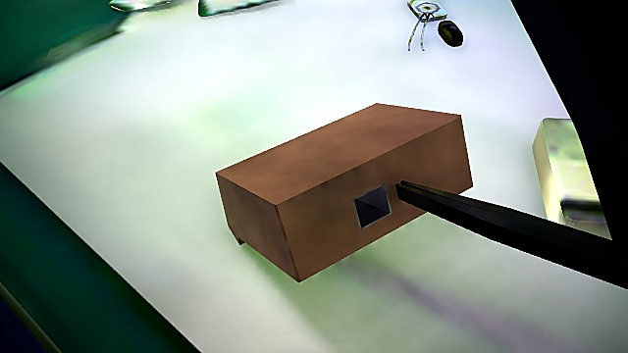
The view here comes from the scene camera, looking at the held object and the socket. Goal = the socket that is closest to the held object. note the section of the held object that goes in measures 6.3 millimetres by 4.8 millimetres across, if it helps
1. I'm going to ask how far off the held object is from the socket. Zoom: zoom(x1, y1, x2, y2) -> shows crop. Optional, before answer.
zoom(330, 100, 510, 280)
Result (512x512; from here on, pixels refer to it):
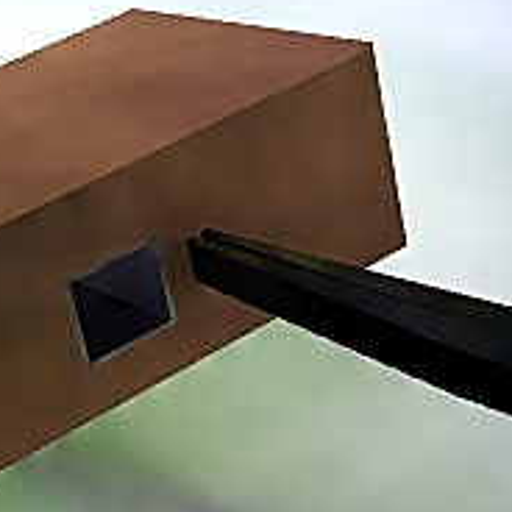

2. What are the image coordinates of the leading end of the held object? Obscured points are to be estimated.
[200, 254]

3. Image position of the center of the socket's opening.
[121, 302]

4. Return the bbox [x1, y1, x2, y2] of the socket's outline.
[69, 241, 171, 364]

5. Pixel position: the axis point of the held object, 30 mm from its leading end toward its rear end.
[420, 329]

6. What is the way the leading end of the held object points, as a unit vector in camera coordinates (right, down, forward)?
[-0.50, -0.20, 0.84]

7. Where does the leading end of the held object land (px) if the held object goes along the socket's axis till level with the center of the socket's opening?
[190, 251]

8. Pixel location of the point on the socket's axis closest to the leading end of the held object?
[131, 306]

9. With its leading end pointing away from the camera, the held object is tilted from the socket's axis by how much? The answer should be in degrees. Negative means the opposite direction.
-1

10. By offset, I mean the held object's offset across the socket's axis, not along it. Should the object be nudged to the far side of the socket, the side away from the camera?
No

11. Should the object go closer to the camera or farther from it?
Closer
